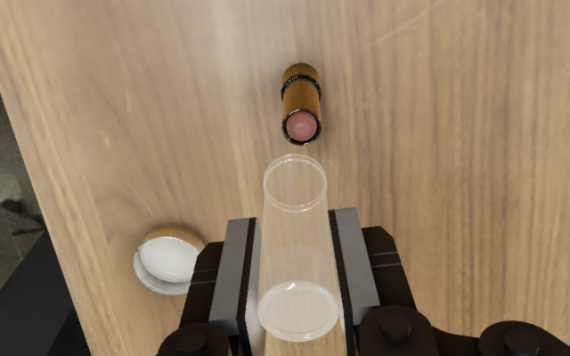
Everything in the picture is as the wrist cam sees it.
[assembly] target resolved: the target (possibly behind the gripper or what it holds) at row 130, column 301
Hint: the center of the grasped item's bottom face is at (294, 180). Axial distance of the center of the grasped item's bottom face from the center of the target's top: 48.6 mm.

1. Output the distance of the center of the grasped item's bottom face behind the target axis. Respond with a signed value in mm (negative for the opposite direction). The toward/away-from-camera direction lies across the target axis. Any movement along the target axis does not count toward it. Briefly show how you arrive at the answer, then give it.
Leading end at (294, 180), target at (301, 130)
Gap along the axis ≈ 48.6 mm
Pushed straight on, it lands at (295, 120)
Its miss has a component of 10.8 px toward the viewer
Scale that way ≈ 2.53 px/mm
Offset = 10.8 / 2.53 = 4.3 mm
Final answer: -4.3
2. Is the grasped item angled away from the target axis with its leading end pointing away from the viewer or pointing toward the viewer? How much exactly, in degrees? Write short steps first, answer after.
Leading end at (294, 180)
50 mm back along its center line: (298, 305)
If it were straight, that would be at (293, 291)
The difference has a component of 14.8 px away from the viewer
At about 3.77 px/mm, that's 14.8 / 3.77 = 3.9 mm
Its tail end leans asin(3.9 / 50) = 4° that way, so its leading end points toward the viewer
Final answer: 4 degrees toward
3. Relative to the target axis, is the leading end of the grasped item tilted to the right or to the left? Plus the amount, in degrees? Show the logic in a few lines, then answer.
Leading end at (294, 180)
50 mm back along its center line: (298, 305)
If it were straight, that would be at (293, 291)
The difference has a component of 4.1 px to the right
At about 4.77 px/mm, that's 4.1 / 4.77 = 0.9 mm
Its tail end leans asin(0.9 / 50) = 1° that way, so its leading end points to the left
Final answer: 1 degree left
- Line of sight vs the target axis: 22 degrees
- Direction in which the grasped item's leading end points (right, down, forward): [0.00, -0.52, 0.85]
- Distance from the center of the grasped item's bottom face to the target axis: 4.9 mm
